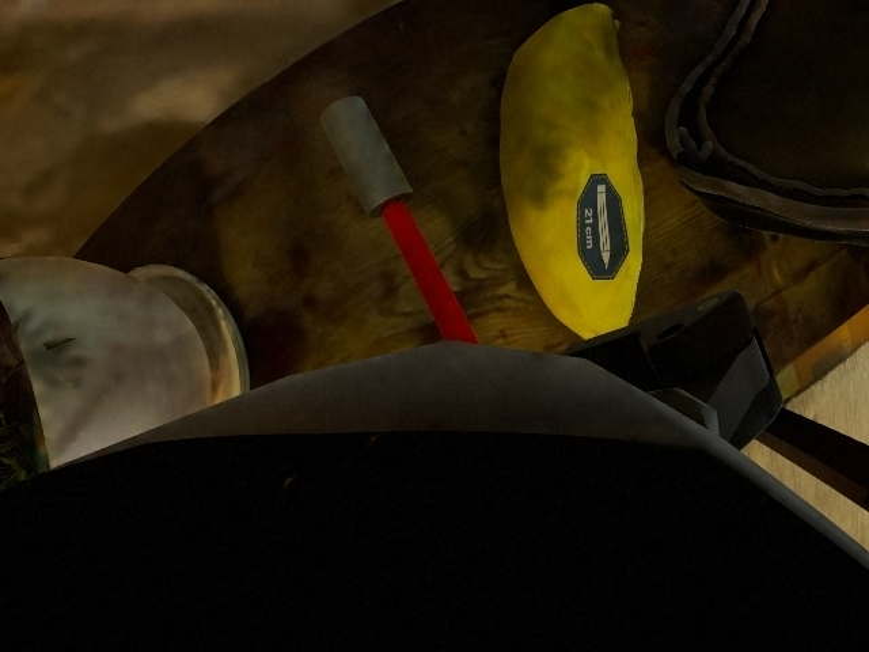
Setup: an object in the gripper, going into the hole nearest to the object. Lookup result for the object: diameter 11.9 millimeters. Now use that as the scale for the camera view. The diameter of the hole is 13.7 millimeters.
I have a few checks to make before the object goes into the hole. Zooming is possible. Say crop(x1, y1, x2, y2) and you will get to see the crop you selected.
crop(320, 140, 460, 280)
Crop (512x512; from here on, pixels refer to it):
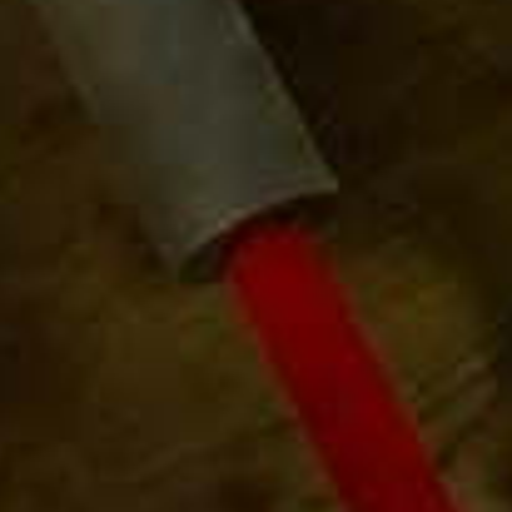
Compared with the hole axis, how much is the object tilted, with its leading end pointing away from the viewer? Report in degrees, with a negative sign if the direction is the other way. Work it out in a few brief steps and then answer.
If it were straight, the object would be seen about 74° from end-on
It's seen about 53° from end-on
Its back end leans 74 - 53 = 21° toward the viewer, so its leading end points away from the viewer
Answer: 21
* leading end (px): (263, 246)
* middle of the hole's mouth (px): (258, 240)
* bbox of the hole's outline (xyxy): [212, 213, 305, 266]
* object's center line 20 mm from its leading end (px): (323, 361)
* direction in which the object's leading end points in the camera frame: [-0.42, -0.84, 0.34]
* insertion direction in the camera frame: [-0.45, -0.89, -0.01]
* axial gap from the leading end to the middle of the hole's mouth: 2.4 mm
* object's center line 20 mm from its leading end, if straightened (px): (332, 379)
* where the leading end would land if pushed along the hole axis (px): (255, 231)
